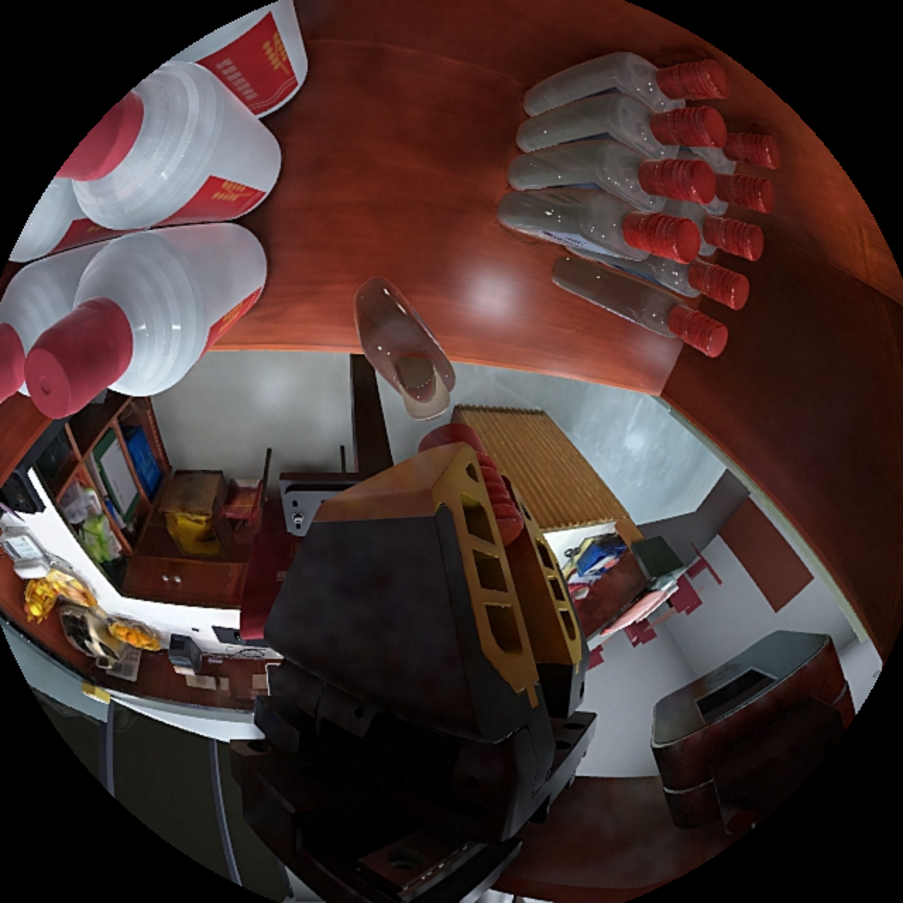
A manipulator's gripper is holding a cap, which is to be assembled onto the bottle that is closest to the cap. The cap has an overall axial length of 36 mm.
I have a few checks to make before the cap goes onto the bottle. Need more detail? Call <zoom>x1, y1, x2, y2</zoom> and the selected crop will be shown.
<zoom>370, 320, 530, 480</zoom>
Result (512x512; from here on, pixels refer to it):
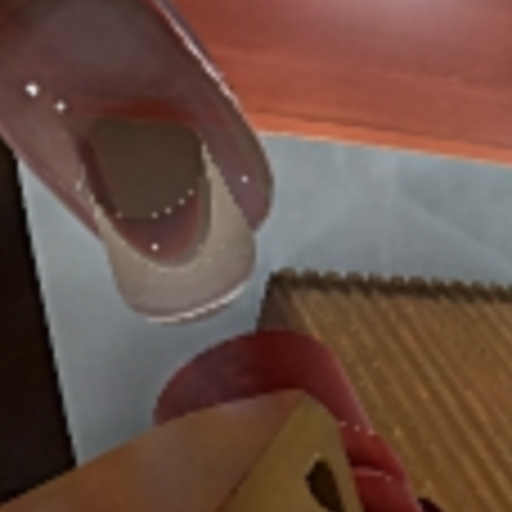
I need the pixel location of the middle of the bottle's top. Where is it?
[185, 263]
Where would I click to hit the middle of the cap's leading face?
[248, 402]
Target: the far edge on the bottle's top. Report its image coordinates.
[209, 318]
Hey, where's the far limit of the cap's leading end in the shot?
[272, 459]
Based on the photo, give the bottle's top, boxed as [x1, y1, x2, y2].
[113, 197, 256, 325]
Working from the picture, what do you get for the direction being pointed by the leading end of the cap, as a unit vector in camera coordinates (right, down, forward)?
[-0.29, -0.71, 0.64]
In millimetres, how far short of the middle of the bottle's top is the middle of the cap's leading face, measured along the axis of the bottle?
29.6 mm
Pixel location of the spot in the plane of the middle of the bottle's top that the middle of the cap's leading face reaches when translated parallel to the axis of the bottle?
[187, 260]
